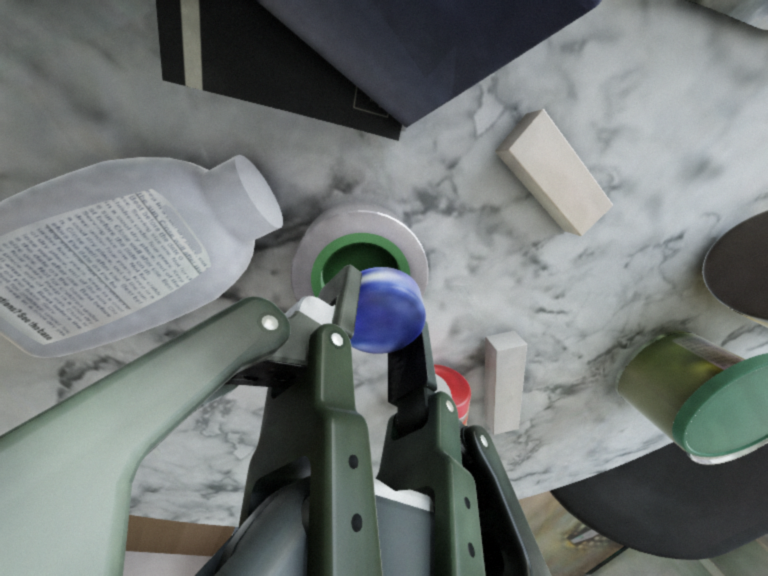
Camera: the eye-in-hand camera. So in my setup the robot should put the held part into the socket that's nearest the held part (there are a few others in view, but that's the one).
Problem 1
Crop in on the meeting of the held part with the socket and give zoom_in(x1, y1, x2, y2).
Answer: zoom_in(240, 200, 460, 420)
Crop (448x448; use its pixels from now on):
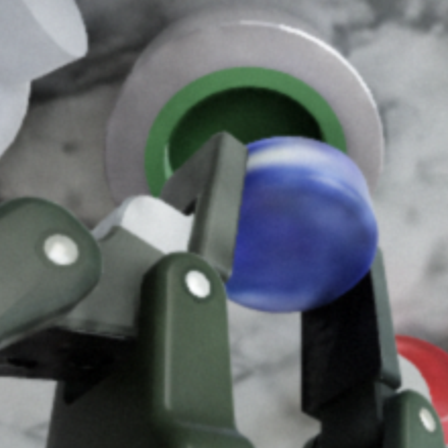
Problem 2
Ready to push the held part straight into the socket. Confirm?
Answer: Not yet. Swing the held part's rear end 5° to the right and 8° toward the viewer, pivoting on its leading end. Move the held part 7 mm to the left and 4 mm toward the viewer. Then guide it straight in.
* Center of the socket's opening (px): (248,165)
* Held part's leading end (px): (284,207)
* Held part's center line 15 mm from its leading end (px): (288,250)
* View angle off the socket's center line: 24°
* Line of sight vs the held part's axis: 37°
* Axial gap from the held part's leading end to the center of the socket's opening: 20 mm
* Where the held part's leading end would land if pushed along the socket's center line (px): (276,172)
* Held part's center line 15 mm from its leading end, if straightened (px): (293,241)
